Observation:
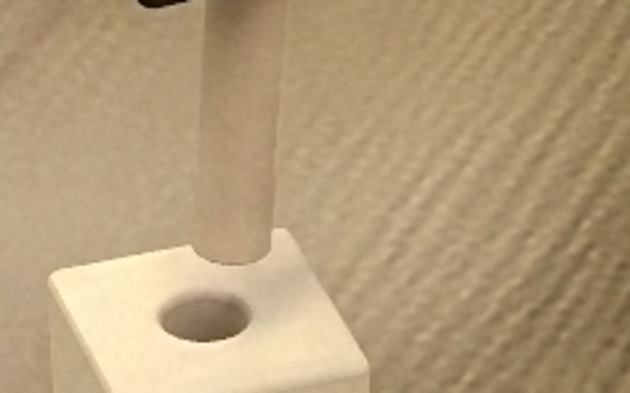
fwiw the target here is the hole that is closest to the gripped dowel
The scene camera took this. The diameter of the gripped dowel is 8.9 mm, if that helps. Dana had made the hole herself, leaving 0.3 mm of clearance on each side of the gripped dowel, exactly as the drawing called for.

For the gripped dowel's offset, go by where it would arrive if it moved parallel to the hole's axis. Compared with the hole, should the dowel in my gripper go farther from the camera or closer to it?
It should go farther from the camera.

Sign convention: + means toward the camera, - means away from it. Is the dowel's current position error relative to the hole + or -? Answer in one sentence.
The error is +.

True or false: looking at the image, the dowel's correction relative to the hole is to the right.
False
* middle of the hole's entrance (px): (204, 312)
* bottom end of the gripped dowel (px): (230, 246)
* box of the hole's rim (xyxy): [158, 287, 250, 338]
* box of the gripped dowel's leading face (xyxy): [189, 226, 271, 267]
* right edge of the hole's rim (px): (251, 311)
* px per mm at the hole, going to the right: 9.0
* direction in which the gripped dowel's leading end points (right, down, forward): [-0.05, 0.85, 0.52]
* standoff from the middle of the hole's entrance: 9.8 mm
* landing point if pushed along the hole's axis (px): (232, 321)
